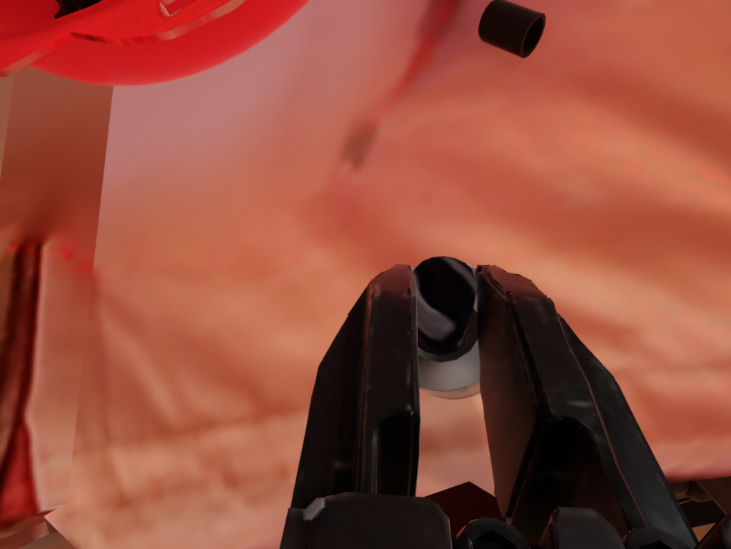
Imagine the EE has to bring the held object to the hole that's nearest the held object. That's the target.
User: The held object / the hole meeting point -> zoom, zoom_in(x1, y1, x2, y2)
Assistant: zoom_in(340, 240, 520, 420)
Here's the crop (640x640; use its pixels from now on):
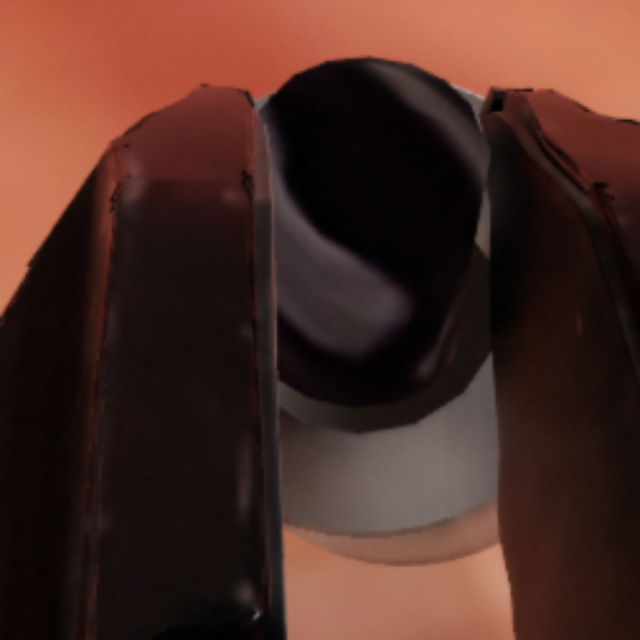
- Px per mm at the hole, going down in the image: 13.4
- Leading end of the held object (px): (351, 319)
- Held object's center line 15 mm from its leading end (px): (366, 169)
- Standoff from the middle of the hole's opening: 6 mm
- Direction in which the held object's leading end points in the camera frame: [0.05, 0.72, 0.70]
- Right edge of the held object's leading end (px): (460, 327)
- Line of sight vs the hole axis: 15 deg
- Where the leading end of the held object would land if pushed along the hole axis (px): (361, 336)
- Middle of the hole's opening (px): (359, 291)
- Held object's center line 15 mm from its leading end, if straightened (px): (318, 265)

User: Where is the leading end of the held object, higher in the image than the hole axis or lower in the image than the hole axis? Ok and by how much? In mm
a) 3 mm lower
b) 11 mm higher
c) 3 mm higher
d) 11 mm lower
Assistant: a

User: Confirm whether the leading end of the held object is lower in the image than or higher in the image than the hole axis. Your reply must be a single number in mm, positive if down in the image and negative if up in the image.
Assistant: +3

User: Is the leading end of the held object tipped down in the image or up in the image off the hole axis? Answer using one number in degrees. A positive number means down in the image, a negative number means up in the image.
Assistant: +25

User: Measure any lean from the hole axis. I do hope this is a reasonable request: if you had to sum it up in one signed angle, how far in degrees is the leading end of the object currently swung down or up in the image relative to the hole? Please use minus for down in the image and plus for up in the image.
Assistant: -25°

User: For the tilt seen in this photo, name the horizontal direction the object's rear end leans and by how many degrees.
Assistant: Right, 12°

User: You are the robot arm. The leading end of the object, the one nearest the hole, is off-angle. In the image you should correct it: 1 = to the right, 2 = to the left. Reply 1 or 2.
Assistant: 1
